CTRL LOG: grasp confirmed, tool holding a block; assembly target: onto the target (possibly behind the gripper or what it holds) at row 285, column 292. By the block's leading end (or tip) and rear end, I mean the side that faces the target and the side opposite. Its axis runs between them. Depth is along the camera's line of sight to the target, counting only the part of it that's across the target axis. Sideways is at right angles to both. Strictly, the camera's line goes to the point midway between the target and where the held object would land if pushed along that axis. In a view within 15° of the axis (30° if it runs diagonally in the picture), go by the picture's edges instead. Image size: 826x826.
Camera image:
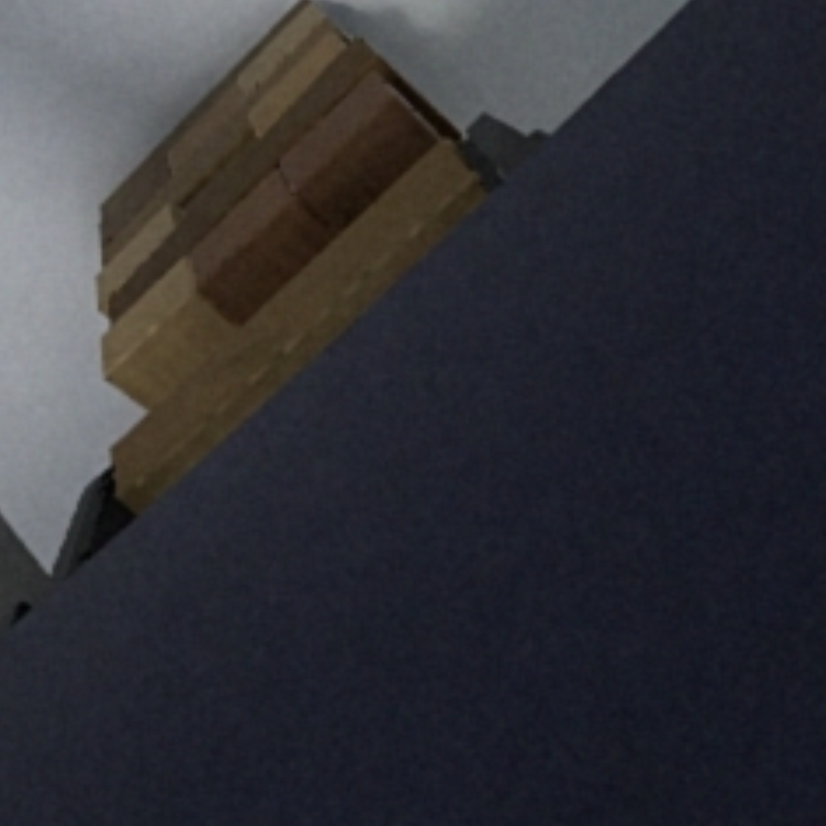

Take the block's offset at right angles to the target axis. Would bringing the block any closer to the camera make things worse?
Yes
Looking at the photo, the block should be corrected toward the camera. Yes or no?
No
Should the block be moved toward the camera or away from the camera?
away from the camera
